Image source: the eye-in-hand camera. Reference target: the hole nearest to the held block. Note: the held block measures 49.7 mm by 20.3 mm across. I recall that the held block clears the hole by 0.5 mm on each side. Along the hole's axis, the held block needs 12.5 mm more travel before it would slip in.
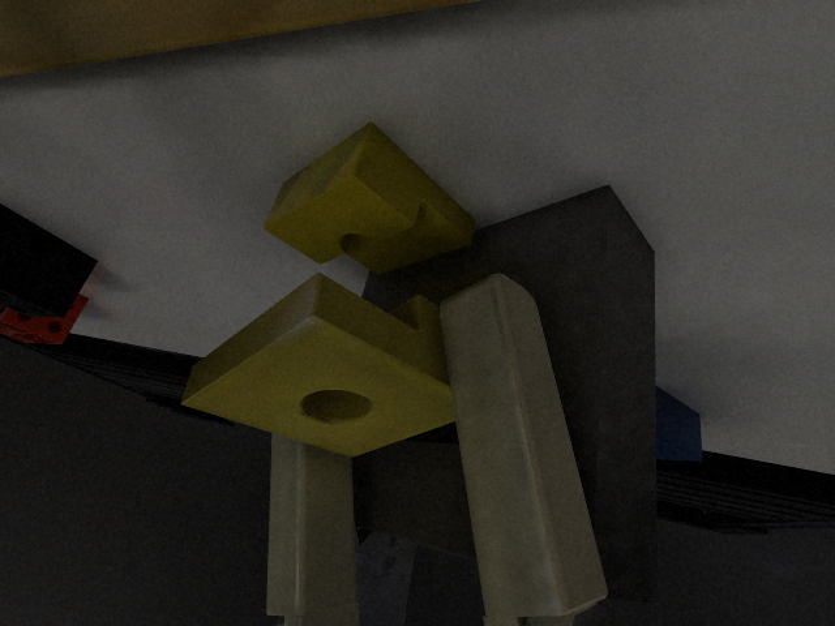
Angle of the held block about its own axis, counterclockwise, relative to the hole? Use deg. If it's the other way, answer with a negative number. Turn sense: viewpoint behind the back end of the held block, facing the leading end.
17.3
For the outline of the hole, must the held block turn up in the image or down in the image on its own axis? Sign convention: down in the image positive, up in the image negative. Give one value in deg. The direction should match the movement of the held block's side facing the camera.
17.3
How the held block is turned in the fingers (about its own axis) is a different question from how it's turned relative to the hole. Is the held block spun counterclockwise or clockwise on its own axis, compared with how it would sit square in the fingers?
Counterclockwise
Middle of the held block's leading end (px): [413, 401]
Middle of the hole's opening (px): [445, 406]
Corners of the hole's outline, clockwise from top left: [396, 376], [525, 367], [515, 448], [381, 438]
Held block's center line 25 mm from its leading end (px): [343, 368]
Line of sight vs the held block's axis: 48.6°
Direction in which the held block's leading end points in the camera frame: [0.68, 0.43, 0.59]
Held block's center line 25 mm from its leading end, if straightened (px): [344, 368]
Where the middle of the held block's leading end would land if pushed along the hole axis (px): [442, 414]
